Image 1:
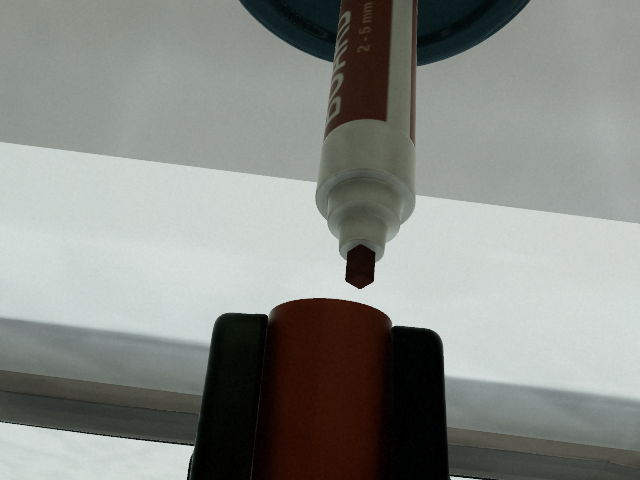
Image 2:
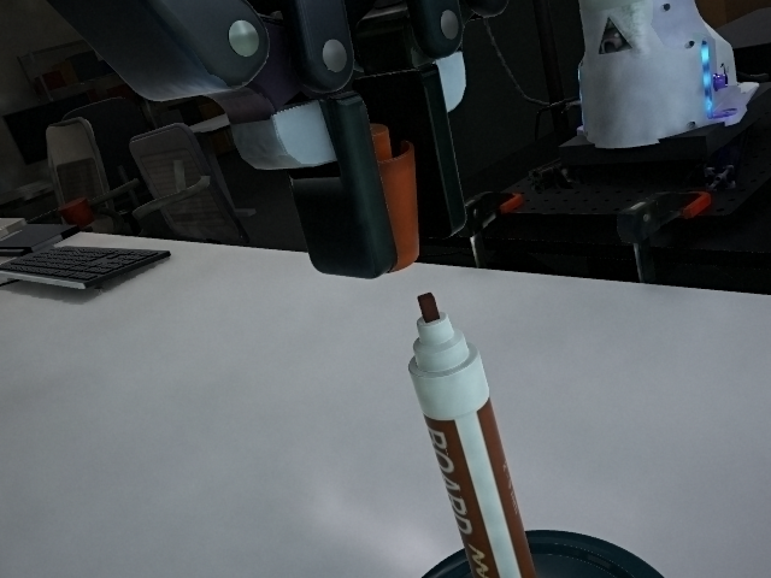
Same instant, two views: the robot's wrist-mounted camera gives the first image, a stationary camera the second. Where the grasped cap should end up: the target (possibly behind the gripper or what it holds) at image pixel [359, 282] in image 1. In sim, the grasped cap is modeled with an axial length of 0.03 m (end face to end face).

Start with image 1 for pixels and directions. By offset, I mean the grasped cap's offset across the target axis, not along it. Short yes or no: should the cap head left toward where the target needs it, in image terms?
No
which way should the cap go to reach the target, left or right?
right
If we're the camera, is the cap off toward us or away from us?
toward us
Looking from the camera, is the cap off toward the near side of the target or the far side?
Near side
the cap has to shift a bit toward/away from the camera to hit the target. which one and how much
away, 6.7 mm
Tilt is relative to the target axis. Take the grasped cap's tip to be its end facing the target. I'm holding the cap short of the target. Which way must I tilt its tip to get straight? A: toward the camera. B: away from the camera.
B
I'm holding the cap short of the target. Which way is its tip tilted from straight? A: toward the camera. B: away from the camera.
A
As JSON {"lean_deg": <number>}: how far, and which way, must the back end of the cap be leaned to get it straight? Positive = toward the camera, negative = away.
{"lean_deg": 12.7}
